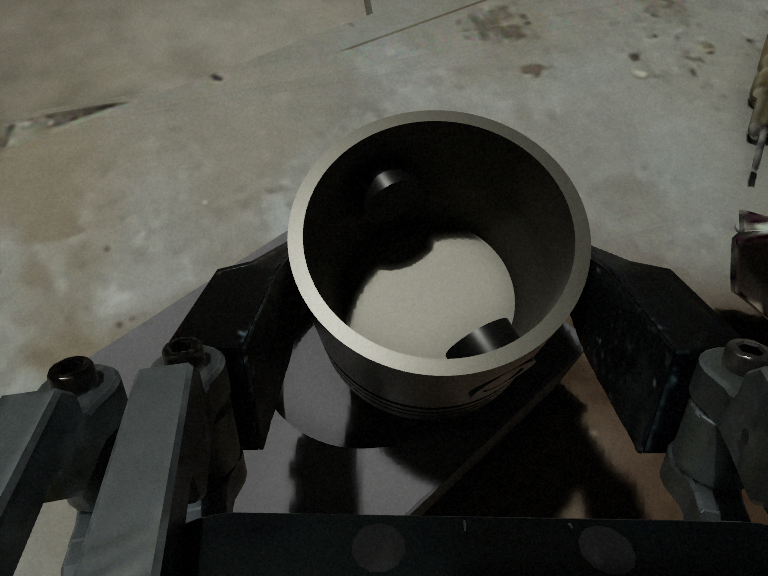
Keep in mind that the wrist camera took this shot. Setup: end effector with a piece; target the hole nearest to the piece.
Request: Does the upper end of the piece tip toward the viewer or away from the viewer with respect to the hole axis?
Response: toward
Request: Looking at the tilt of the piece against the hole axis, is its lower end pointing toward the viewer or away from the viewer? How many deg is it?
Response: 7° away
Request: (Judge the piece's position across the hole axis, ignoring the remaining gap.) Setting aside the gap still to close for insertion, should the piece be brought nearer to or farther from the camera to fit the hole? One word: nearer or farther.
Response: nearer
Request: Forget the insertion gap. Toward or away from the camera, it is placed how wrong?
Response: Too far away from the camera
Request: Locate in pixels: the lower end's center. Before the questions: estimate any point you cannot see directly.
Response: (425, 313)
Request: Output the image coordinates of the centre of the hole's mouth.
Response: (363, 338)
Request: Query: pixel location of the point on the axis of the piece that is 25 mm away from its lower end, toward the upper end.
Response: (430, 278)
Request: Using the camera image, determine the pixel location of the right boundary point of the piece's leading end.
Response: (531, 316)
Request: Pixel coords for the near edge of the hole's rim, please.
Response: (357, 451)
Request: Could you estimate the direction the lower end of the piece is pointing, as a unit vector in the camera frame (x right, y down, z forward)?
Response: [0.02, 0.40, 0.92]
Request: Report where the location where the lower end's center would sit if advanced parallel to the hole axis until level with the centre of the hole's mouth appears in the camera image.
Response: (424, 323)
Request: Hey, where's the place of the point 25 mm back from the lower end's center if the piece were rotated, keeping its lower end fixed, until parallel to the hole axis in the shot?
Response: (431, 267)
